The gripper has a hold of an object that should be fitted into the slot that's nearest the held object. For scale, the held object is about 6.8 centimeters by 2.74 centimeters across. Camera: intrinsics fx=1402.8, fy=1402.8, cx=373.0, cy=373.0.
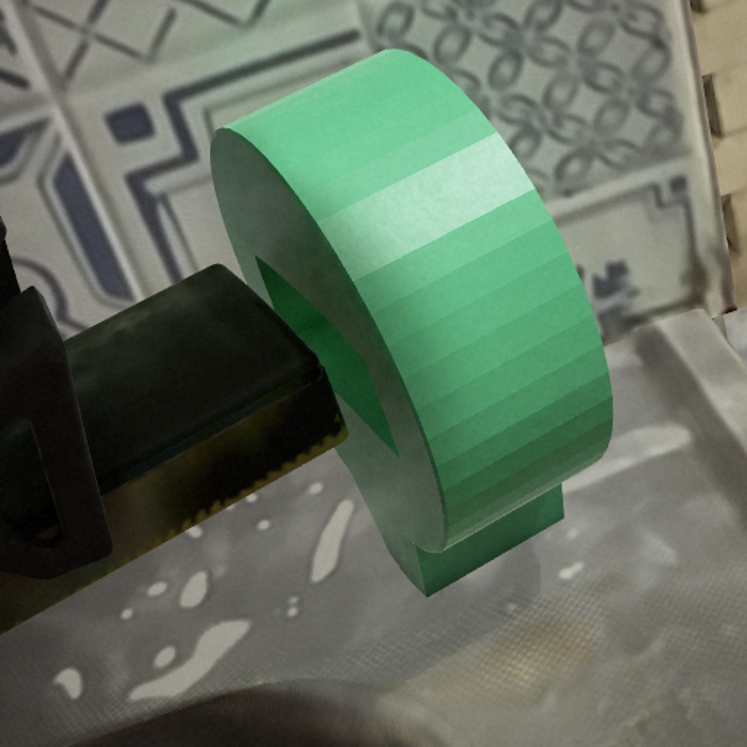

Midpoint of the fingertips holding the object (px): [58, 484]
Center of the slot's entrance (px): [320, 346]
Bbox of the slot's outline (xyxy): [249, 245, 400, 459]
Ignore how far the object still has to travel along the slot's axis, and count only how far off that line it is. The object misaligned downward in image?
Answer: No
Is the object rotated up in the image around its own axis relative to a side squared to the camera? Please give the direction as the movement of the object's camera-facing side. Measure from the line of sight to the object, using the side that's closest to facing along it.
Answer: No
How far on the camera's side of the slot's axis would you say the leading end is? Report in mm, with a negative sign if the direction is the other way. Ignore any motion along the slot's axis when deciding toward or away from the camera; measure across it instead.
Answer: -1.7
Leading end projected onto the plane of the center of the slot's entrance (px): [308, 325]
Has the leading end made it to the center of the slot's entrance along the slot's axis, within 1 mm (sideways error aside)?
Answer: No
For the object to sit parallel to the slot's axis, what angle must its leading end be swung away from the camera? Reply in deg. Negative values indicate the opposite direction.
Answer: -0.7
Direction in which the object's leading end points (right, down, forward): [0.85, -0.47, 0.24]
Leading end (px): [283, 338]
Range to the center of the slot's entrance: 36.6 cm
